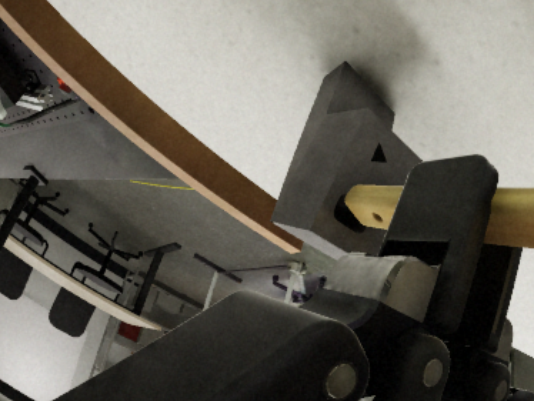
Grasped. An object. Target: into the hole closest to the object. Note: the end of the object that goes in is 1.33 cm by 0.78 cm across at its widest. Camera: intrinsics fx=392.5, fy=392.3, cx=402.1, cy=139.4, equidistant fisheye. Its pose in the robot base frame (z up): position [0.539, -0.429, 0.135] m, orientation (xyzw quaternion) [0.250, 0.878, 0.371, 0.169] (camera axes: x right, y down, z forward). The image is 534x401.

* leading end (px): (357, 205)
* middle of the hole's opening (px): (352, 214)
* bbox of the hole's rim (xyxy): [333, 193, 369, 233]
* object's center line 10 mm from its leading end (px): (378, 207)
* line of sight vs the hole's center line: 40 deg
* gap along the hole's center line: 1.9 mm
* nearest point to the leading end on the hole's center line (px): (356, 214)
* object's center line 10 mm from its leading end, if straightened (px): (379, 207)
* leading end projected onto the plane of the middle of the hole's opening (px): (353, 204)
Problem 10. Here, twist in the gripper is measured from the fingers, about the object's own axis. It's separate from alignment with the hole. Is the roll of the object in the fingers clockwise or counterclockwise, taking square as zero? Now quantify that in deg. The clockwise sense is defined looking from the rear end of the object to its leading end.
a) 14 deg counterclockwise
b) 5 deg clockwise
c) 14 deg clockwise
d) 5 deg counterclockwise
c
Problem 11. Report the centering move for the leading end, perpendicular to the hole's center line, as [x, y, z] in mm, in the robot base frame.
[0.9, 1.3, 2.6]
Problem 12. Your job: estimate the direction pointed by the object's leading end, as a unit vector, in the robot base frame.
[0.93, 0.06, -0.36]
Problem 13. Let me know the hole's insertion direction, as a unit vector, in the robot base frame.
[0.94, 0.00, -0.33]
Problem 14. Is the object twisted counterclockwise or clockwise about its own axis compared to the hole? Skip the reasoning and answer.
clockwise
